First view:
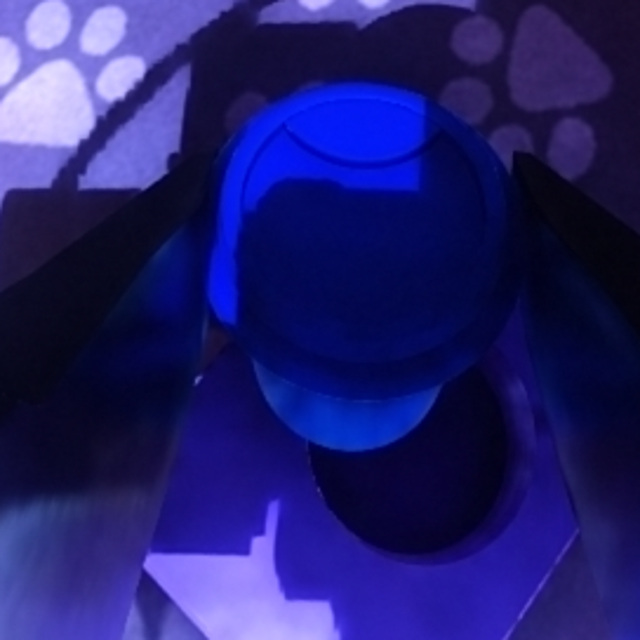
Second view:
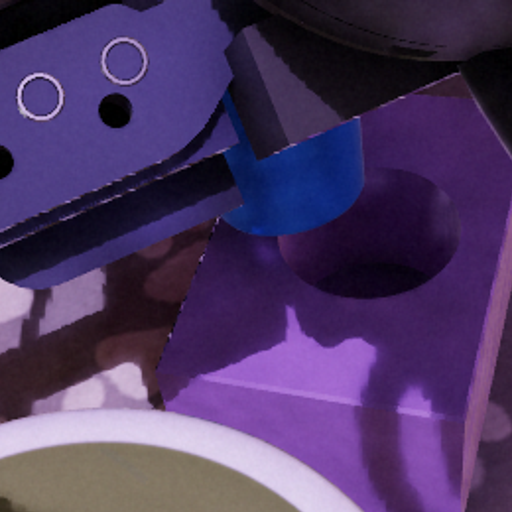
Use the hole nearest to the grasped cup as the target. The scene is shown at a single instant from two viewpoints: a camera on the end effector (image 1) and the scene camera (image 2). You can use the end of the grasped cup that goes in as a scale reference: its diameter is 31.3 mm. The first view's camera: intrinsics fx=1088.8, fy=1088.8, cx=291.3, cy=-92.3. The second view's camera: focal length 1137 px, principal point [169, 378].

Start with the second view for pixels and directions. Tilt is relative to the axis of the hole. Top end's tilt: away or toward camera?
away
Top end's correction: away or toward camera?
toward
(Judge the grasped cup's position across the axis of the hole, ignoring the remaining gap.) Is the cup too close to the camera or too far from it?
Too far
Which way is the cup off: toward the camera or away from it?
Away from the camera, 5.0 mm.
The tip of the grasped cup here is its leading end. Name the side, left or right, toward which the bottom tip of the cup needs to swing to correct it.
left
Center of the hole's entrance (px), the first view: [420, 431]
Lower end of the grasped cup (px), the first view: [348, 353]
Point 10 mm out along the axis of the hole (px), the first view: [426, 428]
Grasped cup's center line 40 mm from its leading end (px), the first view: [361, 220]
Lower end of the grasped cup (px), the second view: [291, 198]
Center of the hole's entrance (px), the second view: [368, 229]
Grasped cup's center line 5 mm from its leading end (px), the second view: [286, 174]
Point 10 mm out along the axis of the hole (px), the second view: [366, 190]
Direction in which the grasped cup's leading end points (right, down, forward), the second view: [0.25, 0.76, 0.60]
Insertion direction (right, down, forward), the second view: [0.17, 0.59, 0.79]
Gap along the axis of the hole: 5.2 mm
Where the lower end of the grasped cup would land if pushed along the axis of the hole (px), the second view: [294, 218]
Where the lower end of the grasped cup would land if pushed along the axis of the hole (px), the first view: [347, 356]
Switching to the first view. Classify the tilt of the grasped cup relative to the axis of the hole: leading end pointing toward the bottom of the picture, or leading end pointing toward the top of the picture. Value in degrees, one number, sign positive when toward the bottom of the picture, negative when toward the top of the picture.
15.3
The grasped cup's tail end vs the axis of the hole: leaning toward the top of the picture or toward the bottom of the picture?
Up
